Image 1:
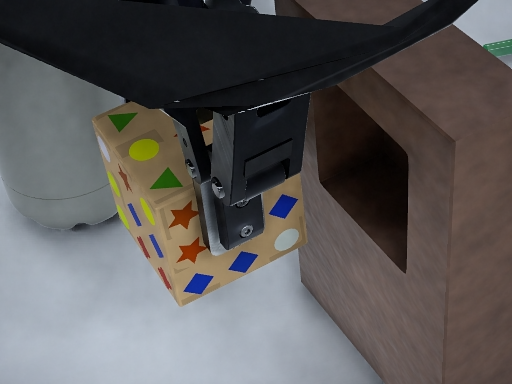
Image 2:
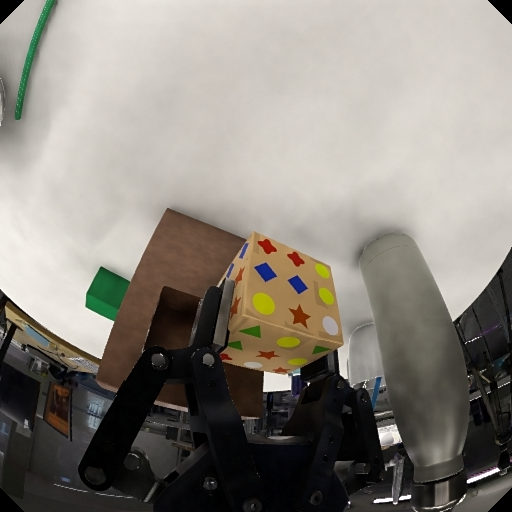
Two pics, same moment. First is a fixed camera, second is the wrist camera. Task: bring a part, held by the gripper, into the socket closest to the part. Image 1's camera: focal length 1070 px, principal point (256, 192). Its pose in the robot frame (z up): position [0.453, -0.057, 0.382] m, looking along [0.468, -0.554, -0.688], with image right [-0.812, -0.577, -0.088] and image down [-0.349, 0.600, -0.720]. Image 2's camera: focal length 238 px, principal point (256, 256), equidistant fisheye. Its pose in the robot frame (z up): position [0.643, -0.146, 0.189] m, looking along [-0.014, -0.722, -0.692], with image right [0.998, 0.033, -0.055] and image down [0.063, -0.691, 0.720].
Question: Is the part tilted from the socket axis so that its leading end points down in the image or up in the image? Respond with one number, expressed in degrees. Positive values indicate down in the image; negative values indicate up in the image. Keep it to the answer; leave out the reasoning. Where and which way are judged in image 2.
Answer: 2
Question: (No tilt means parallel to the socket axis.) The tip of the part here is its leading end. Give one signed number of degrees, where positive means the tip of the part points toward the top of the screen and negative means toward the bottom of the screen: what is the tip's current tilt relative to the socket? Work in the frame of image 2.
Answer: -2
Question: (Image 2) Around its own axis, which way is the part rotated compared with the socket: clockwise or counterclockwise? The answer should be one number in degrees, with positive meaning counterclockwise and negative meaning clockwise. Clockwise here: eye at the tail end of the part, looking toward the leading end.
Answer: -2
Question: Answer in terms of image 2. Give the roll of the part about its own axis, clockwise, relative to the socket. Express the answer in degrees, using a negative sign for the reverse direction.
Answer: 2
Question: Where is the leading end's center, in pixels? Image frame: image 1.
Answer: (267, 151)
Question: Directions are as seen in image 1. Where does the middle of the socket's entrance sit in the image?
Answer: (358, 168)
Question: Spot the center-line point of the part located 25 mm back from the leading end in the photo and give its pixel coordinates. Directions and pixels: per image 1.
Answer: (207, 179)
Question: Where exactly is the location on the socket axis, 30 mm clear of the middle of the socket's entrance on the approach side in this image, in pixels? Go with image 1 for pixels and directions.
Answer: (285, 202)
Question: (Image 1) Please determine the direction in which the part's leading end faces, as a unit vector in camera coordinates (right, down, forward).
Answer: [0.87, -0.42, 0.27]
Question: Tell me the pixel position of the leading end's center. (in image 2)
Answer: (248, 330)
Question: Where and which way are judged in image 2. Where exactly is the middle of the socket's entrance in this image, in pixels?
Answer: (193, 334)
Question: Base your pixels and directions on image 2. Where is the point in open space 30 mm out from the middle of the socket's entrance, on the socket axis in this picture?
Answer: (206, 316)
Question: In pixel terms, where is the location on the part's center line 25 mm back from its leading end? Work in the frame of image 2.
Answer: (268, 312)
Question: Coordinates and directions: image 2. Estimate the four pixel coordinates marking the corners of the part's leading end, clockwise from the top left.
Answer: (216, 285), (283, 308), (283, 375), (202, 357)
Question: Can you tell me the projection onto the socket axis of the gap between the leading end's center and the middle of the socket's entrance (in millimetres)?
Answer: 19.9
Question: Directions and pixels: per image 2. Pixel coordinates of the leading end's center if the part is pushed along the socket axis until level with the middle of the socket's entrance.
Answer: (236, 340)
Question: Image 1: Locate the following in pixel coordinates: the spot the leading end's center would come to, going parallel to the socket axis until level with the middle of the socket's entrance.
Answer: (313, 131)
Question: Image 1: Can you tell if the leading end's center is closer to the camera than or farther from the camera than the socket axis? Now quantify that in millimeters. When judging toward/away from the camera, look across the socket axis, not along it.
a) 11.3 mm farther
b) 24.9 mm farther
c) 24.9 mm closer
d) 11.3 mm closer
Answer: b
